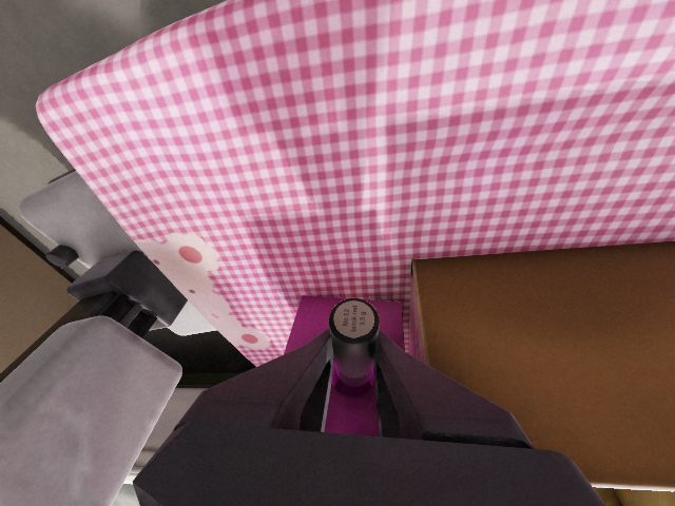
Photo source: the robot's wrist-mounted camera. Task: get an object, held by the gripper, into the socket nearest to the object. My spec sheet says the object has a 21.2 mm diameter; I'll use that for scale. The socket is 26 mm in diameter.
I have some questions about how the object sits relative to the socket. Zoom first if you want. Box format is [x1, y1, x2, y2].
[290, 290, 440, 440]
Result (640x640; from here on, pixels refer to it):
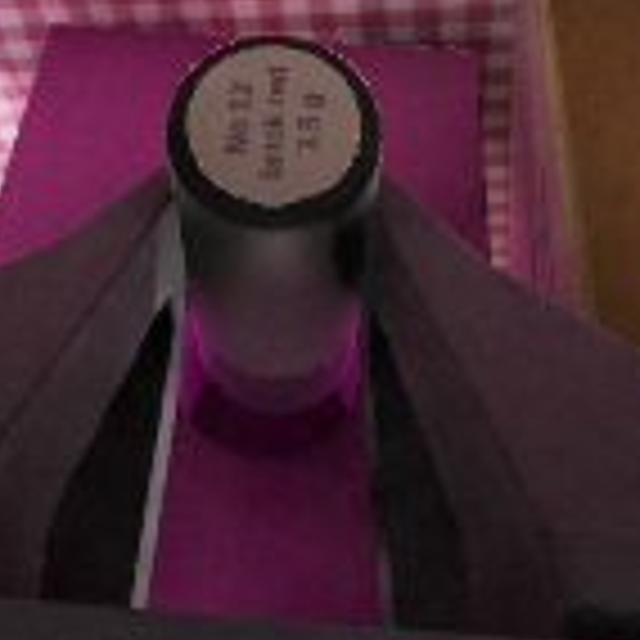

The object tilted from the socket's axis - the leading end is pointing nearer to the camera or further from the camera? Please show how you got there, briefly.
Leading end at x=275, y=326
50 mm back along its center line: x=273, y=138
If it were straight, that would be at x=265, y=92
The difference has a component of 44.3 px nearer to the camera
At about 8.32 px/mm, that's 44.3 / 8.32 = 5.3 mm
Its rear end leans asin(5.3 / 50) = 6° that way, so its leading end points further from the camera
Answer: further

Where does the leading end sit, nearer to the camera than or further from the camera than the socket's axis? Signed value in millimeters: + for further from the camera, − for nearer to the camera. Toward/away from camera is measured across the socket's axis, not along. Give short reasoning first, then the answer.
Leading end at x=275, y=326, socket at x=265, y=356
Gap along the axis ≈ 9.1 mm
Pushed straight in, it lands at x=276, y=357
Its miss has a component of 1.4 px nearer to the camera
Scale that way ≈ 7.33 px/mm
Offset = 1.4 / 7.33 = 0.2 mm
Answer: -0.2

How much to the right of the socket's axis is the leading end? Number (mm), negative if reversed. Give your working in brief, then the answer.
Leading end at x=275, y=326, socket at x=265, y=356
Gap along the axis ≈ 9.1 mm
Pushed straight in, it lands at x=276, y=357
Its miss has a component of 11.6 px to the right
Scale that way ≈ 7.28 px/mm
Offset = 11.6 / 7.28 = 1.6 mm
Answer: 1.6

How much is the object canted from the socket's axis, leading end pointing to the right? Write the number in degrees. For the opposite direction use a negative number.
-1

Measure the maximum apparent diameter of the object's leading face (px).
167

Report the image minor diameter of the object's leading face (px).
159

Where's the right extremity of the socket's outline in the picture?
x=360, y=353

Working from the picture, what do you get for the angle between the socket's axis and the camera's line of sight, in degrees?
25
